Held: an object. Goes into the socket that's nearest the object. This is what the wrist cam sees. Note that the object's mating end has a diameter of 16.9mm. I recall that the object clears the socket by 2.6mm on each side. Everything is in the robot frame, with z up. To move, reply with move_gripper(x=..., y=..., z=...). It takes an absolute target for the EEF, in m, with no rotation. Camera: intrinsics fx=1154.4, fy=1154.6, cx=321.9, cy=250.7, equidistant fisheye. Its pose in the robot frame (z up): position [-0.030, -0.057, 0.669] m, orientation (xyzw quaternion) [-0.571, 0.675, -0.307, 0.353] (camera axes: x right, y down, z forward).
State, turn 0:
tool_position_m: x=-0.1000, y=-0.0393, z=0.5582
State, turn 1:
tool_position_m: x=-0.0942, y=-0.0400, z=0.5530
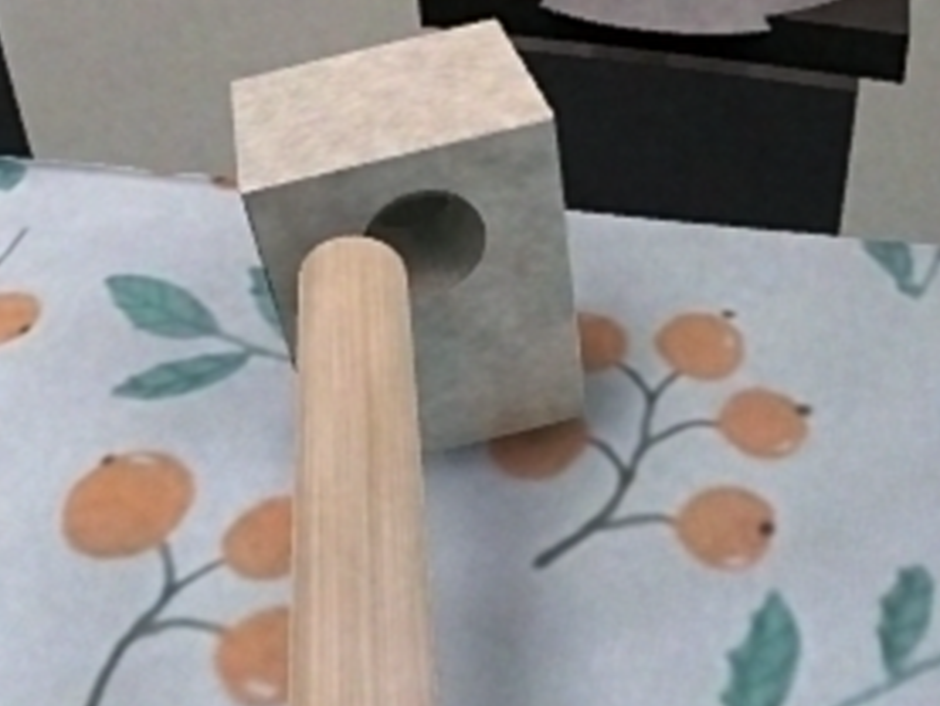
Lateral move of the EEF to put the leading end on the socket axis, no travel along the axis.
move_gripper(x=-0.0942, y=-0.0538, z=0.5453)
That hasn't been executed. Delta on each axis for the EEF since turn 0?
x=0.0058, y=-0.0007, z=-0.0052
